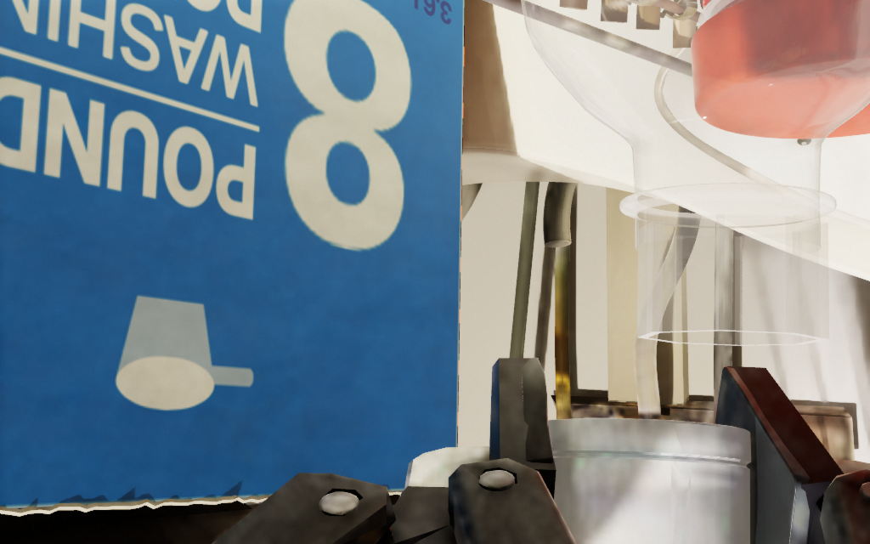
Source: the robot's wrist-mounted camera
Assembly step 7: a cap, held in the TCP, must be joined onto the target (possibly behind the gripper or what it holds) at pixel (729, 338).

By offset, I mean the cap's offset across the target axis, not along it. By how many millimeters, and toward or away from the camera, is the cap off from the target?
2.5 mm away from the camera.
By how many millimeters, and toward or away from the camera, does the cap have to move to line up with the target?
2.5 mm toward the camera.
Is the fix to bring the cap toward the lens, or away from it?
Toward the lens, 2.5 mm.
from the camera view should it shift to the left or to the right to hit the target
to the right
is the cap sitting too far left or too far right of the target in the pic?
too far left
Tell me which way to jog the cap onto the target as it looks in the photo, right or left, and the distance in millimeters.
Right, 12.4 millimeters
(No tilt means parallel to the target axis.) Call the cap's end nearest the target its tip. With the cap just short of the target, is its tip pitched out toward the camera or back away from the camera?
Back away from the camera
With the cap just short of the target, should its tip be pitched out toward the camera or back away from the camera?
Out toward the camera
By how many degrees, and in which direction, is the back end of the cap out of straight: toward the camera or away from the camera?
5°, toward the camera
